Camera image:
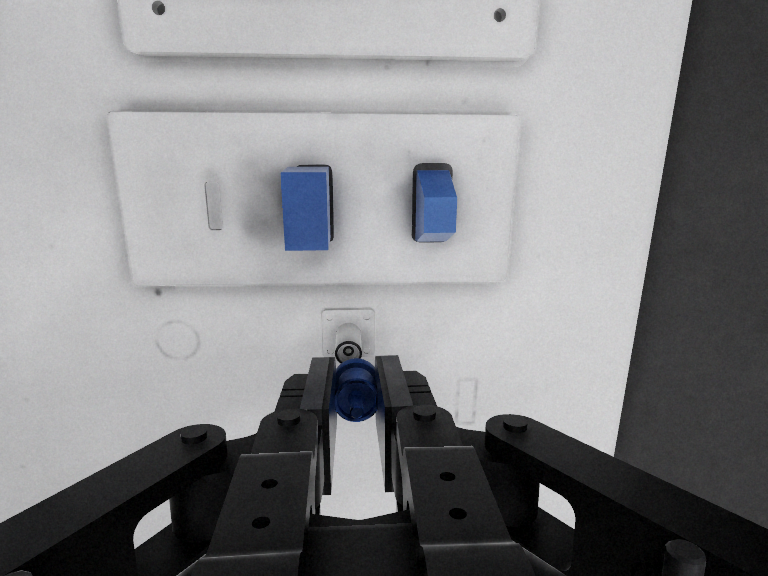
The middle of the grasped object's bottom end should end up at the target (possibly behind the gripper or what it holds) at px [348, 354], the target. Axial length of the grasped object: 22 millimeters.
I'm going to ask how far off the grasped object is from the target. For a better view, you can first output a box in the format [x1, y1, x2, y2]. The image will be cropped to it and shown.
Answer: [270, 320, 420, 470]
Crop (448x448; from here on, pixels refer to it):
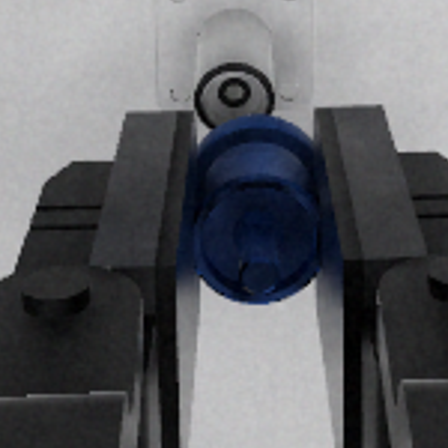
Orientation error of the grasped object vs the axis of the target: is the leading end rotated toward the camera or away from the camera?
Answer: Away
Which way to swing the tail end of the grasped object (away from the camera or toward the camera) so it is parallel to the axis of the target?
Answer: Away
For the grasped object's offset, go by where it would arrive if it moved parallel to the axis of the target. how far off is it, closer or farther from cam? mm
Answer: farther, 7.1 mm
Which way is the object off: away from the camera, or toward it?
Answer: away
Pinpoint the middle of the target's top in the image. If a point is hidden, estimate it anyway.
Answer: [234, 101]
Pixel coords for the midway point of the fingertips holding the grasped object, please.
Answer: [257, 229]
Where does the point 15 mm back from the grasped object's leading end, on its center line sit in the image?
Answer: [257, 241]
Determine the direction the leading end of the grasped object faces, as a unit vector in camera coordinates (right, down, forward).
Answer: [-0.06, -0.22, 0.97]
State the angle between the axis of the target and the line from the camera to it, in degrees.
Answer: 25
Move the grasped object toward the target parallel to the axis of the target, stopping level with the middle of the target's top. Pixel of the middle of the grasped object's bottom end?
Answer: [256, 162]
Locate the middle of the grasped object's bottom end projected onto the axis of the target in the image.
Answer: [234, 116]
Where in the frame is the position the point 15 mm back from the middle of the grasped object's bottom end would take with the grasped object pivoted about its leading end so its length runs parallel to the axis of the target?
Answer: [258, 255]
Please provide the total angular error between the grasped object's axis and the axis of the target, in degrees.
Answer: 5
